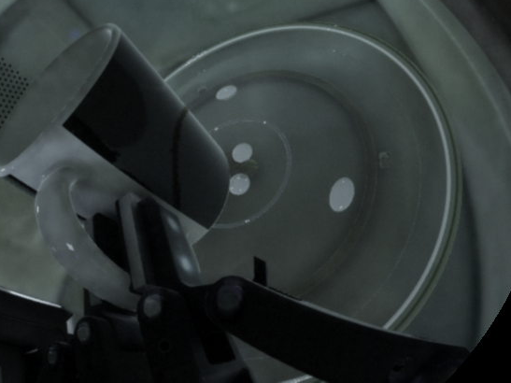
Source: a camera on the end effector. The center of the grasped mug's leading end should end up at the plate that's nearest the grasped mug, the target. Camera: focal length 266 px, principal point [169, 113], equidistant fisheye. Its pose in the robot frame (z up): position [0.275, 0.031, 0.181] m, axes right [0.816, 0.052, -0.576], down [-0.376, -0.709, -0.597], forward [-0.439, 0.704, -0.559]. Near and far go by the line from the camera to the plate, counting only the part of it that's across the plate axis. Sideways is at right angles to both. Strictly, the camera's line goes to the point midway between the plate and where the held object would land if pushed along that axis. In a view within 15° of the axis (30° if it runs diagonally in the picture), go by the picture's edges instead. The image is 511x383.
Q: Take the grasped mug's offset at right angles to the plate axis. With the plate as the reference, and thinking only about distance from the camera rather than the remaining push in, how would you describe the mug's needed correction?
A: Closer to the camera

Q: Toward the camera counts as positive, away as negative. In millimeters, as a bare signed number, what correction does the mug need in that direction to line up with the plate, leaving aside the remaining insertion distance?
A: 8.9

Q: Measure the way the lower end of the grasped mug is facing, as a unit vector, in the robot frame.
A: [-0.02, 0.00, -1.00]

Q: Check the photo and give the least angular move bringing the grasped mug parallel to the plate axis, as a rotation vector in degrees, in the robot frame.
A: [0, -1, 0]

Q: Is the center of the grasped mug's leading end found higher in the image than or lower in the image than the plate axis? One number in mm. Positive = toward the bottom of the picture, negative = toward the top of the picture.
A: +35.2

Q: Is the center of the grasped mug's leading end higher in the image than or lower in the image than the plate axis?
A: lower

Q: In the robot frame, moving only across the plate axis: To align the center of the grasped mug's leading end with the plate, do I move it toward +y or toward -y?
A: +y

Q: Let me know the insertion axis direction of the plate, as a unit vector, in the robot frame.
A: [0.00, 0.00, -1.00]

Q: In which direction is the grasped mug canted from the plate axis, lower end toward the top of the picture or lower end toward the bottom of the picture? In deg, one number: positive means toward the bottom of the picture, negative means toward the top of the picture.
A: +1

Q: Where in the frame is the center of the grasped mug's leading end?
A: [170, 191]

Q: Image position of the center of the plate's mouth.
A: [223, 161]

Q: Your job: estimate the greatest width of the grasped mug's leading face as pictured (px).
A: 129 px

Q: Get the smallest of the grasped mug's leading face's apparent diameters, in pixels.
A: 96 px

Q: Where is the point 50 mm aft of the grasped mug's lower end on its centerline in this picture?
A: [113, 148]

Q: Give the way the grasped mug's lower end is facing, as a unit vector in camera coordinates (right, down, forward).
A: [0.56, 0.60, 0.57]

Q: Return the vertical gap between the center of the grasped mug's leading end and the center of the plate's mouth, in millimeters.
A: 8.4 mm

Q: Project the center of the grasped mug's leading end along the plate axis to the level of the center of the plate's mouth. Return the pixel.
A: [177, 197]
